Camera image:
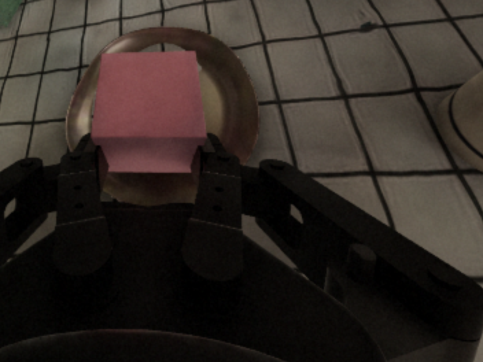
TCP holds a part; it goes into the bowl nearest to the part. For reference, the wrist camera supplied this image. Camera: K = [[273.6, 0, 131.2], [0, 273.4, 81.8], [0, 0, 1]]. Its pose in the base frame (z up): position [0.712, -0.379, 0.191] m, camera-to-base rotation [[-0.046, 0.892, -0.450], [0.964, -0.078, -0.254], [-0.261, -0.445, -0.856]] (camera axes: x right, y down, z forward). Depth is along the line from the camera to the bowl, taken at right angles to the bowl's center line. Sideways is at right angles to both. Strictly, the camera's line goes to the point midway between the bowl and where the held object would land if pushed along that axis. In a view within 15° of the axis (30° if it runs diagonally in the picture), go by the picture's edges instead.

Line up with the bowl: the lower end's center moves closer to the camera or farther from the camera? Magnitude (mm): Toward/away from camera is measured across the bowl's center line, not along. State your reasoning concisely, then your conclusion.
Lower end at [149, 132], bowl at [152, 103]
Gap along the axis ≈ 13.7 mm
Pushed straight in, it lands at [153, 138]
Its miss has a component of 30.4 px closer to the camera
Scale that way ≈ 1.35 px/mm
Offset = 30.4 / 1.35 = 22.5 mm
=> 22.5 mm farther

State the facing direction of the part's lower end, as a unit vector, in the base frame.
[0.15, -0.19, -0.97]

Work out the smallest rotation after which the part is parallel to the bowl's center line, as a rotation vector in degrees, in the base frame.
[11, 8, 0]

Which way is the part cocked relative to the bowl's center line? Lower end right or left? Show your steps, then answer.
Lower end at [149, 132]
50 mm back along its center line: [147, 88]
If it were straight, that would be at [127, 102]
The difference has a component of 24.9 px right
At about 2.08 px/mm, that's 24.9 / 2.08 = 12.0 mm
Its top leans asin(12.0 / 50) = 14° that way, so its lower end points left
=> left
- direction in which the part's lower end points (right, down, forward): [0.06, 0.58, 0.81]
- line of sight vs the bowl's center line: 25 degrees
